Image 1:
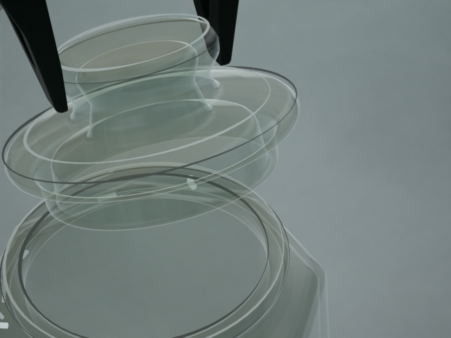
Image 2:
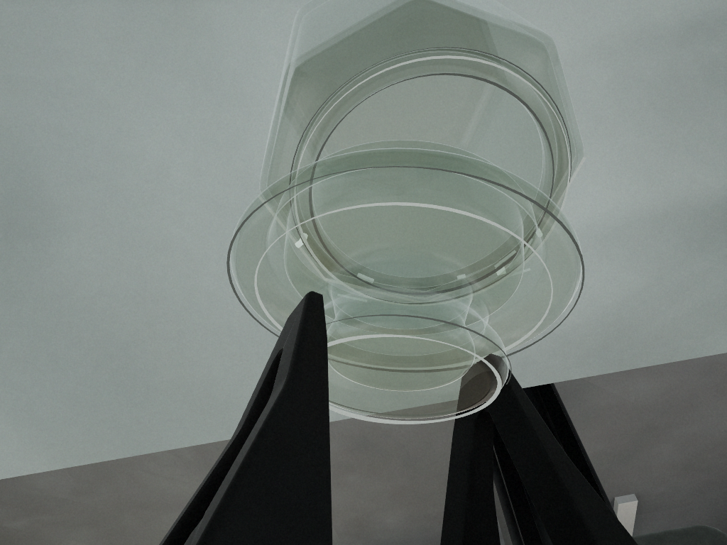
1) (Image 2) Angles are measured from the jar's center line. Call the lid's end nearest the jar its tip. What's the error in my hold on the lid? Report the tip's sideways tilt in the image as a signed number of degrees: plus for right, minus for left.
13.5°

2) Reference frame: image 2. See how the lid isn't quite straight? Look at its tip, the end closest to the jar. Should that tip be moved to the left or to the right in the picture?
Left

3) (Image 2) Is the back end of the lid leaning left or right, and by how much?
Left, 13.5°

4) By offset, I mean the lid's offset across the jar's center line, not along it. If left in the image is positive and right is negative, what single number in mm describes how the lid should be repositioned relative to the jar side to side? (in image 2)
-12.2 mm

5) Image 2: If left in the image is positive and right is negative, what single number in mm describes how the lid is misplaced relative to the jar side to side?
+12.2 mm

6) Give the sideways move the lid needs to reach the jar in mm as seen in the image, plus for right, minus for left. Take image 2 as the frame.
+12.2 mm

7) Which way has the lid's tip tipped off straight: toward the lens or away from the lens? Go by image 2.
Toward the lens, by 15.1°.
